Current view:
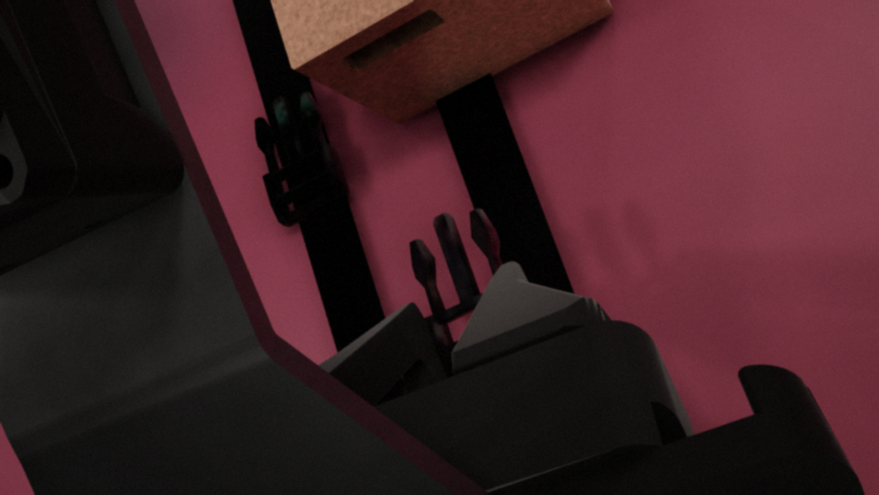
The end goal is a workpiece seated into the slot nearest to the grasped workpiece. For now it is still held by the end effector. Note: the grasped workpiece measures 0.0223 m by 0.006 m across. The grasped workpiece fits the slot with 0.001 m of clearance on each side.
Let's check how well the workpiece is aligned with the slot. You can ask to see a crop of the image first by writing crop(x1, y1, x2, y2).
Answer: crop(130, 0, 620, 490)
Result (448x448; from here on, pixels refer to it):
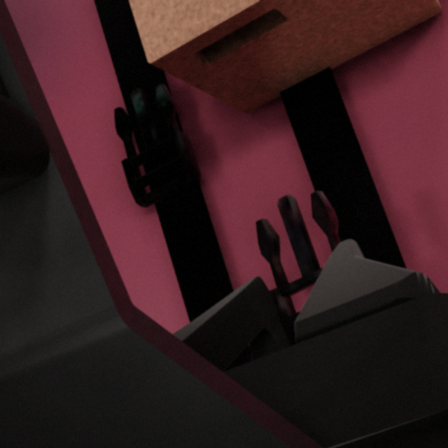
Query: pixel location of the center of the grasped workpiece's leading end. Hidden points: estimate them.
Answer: [285, 197]
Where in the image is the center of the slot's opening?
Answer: [239, 37]
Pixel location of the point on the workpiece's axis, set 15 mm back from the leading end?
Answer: [304, 253]
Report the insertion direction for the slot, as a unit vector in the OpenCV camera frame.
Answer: [-0.31, -0.92, 0.25]
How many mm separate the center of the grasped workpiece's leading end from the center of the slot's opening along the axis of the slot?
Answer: 39.7 mm
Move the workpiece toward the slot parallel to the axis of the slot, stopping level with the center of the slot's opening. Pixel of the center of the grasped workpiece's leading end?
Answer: [237, 58]
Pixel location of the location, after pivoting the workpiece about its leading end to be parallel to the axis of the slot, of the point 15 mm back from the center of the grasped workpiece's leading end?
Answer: [304, 254]
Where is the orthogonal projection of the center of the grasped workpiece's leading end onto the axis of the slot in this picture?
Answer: [290, 183]
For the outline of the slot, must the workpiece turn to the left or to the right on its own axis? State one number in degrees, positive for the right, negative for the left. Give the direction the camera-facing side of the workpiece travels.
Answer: 5
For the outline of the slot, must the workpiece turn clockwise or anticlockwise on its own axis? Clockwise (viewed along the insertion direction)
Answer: Clockwise
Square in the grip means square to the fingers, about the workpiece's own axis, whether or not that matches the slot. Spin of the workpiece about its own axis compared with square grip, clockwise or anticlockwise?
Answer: Anticlockwise
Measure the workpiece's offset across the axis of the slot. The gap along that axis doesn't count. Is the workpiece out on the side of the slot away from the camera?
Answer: Yes
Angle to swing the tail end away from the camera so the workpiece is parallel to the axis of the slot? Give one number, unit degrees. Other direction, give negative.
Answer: 1
